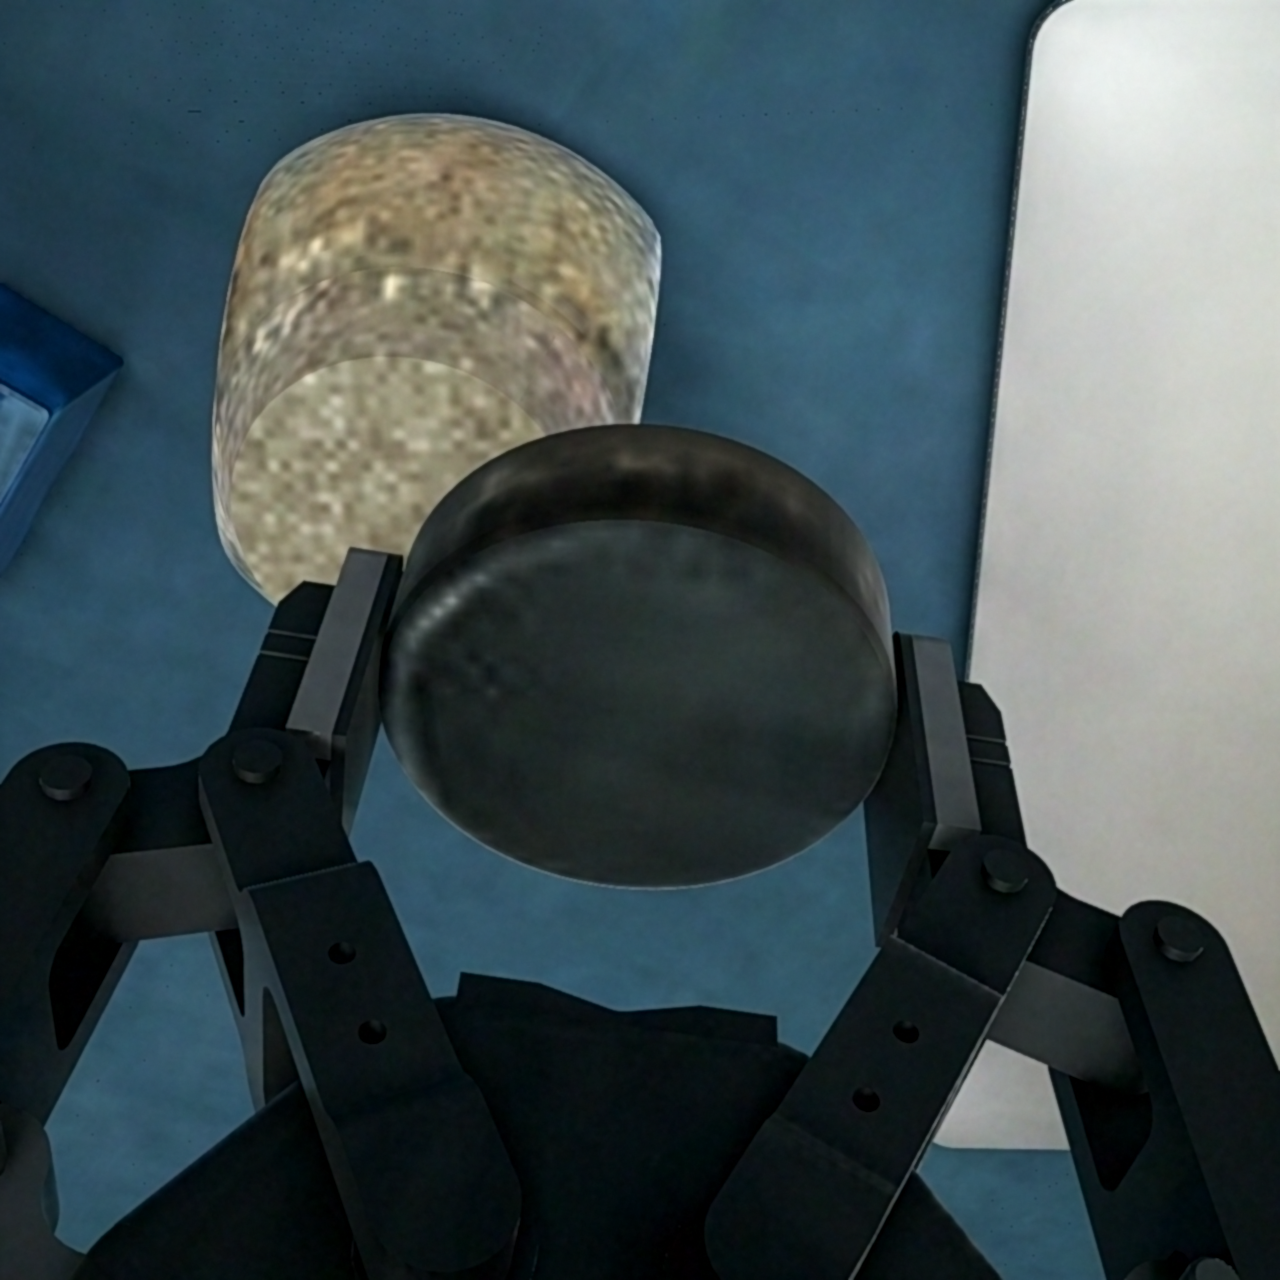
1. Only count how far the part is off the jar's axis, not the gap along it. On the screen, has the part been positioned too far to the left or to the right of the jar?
It has been positioned too far to the right.

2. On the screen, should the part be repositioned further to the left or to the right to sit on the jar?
It should be repositioned further to the left.

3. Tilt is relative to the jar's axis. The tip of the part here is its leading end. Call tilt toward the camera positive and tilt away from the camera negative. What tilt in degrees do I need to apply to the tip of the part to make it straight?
-10°

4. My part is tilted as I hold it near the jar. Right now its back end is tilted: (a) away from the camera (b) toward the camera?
a

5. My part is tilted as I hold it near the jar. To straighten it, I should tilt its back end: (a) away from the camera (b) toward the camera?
b

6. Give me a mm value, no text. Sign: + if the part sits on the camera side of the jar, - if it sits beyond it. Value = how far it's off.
10.7

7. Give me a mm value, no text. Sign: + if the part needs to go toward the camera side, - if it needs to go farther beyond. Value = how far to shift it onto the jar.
-10.7

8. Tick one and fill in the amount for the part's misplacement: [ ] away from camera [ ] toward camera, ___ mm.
Toward camera, 10.7 mm
